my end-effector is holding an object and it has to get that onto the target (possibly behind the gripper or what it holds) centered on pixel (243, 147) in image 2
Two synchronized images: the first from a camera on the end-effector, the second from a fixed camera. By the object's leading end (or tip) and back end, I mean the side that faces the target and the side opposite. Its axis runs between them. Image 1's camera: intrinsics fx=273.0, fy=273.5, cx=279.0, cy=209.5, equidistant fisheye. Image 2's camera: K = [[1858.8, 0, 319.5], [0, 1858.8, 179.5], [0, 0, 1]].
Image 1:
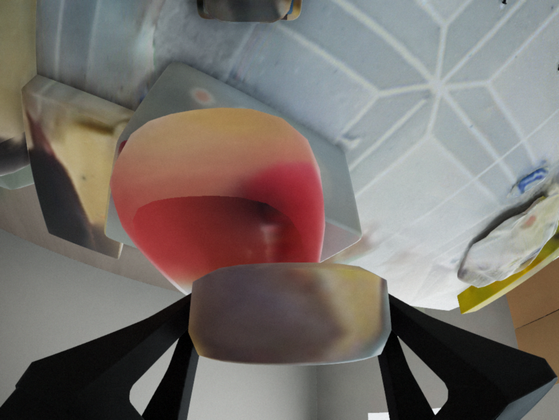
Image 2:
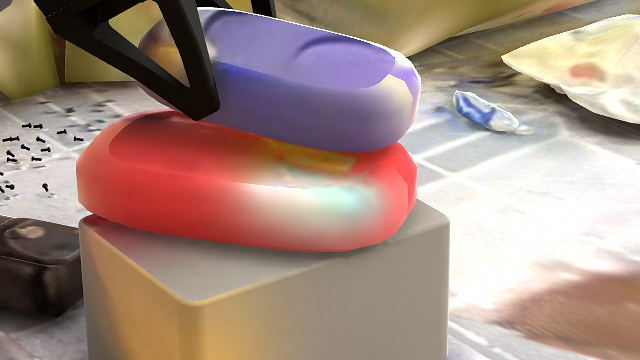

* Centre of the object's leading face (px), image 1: x=287, y=299
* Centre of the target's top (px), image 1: x=231, y=275
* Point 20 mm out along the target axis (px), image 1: x=228, y=314
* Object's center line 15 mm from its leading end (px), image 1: x=287, y=330
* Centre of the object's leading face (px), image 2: x=273, y=104
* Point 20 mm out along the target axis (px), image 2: x=242, y=106
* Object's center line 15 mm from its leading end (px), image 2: x=276, y=74
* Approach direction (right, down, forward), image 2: [0.01, 0.91, 0.42]
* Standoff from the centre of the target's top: 10.9 mm
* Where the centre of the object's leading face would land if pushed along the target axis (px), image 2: x=273, y=125
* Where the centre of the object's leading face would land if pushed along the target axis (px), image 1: x=287, y=278
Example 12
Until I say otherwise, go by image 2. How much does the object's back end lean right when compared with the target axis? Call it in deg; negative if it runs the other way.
7
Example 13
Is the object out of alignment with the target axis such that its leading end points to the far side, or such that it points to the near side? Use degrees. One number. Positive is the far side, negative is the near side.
3
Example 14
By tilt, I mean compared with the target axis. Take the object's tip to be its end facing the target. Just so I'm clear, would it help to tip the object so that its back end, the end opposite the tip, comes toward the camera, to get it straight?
No
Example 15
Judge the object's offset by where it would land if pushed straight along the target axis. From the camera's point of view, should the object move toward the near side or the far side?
Toward the near side.
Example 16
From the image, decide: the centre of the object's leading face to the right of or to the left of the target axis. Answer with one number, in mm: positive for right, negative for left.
14.2
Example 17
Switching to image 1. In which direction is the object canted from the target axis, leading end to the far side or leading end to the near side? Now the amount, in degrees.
7 deg to the near side
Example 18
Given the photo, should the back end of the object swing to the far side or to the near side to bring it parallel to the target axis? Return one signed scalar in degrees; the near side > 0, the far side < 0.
7
